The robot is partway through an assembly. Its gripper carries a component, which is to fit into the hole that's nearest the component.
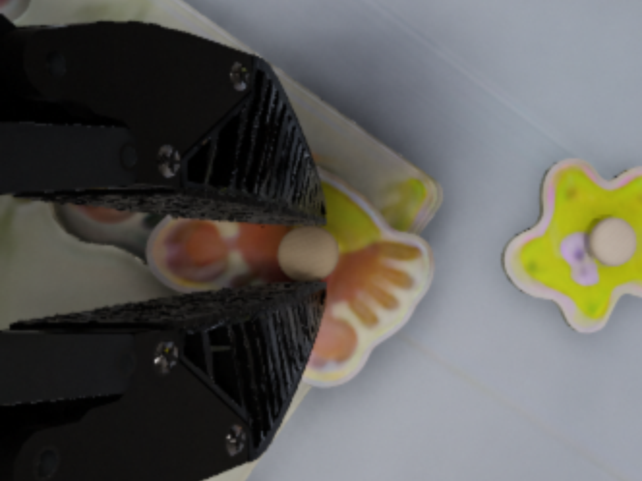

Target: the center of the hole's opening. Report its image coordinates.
(209, 203)
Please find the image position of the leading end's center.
(297, 258)
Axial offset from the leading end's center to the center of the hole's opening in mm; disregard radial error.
Unclear from nearly end-on: about 0 to 12 mm. A look from the side would settle it.
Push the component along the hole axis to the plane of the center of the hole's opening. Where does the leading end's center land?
(297, 257)
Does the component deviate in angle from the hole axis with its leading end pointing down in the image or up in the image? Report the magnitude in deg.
0°
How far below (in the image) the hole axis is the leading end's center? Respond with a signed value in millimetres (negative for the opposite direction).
12.8
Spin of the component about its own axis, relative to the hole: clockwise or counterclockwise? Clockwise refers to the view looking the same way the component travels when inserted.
clockwise
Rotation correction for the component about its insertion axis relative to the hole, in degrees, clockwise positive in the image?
-2
